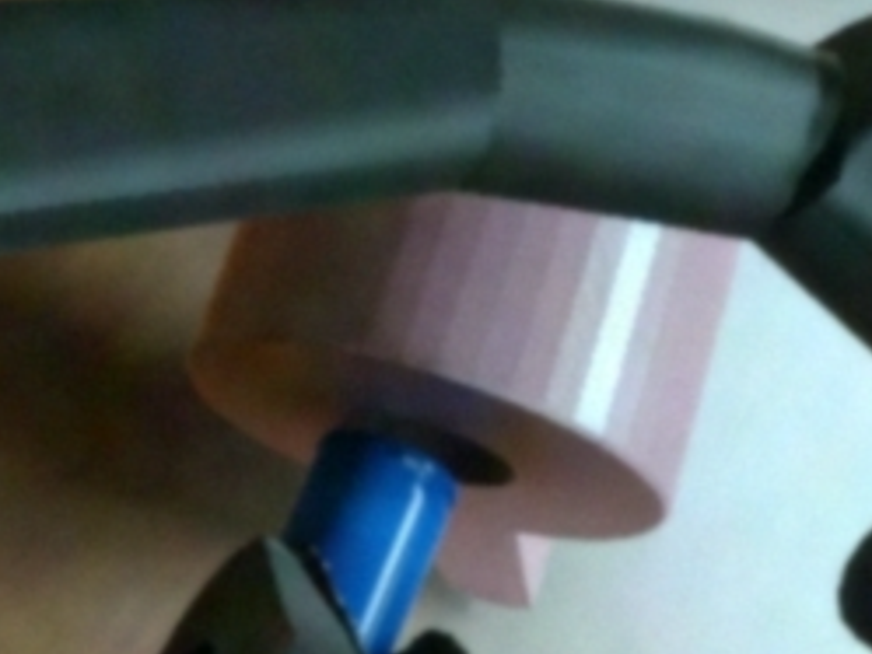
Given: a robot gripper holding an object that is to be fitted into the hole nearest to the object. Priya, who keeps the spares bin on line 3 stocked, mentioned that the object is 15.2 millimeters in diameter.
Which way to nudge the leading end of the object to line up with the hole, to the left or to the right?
right

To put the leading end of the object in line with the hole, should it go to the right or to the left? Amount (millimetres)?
right, 2.8 mm

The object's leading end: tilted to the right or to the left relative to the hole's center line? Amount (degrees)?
right, 4°

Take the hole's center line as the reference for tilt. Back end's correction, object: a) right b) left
a

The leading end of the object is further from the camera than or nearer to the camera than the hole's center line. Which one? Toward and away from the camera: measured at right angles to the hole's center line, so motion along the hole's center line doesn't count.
nearer

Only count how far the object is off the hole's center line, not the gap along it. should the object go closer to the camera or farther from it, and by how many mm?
farther from the camera, 4.2 mm

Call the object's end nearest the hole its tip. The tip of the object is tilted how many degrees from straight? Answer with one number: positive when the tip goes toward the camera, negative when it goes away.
-7°

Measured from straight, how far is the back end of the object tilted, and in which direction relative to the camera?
7°, toward the camera
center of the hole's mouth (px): [422, 450]
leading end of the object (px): [388, 467]
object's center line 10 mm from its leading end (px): [351, 554]
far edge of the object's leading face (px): [380, 492]
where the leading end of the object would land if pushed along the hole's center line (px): [400, 431]
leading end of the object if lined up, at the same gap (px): [411, 485]
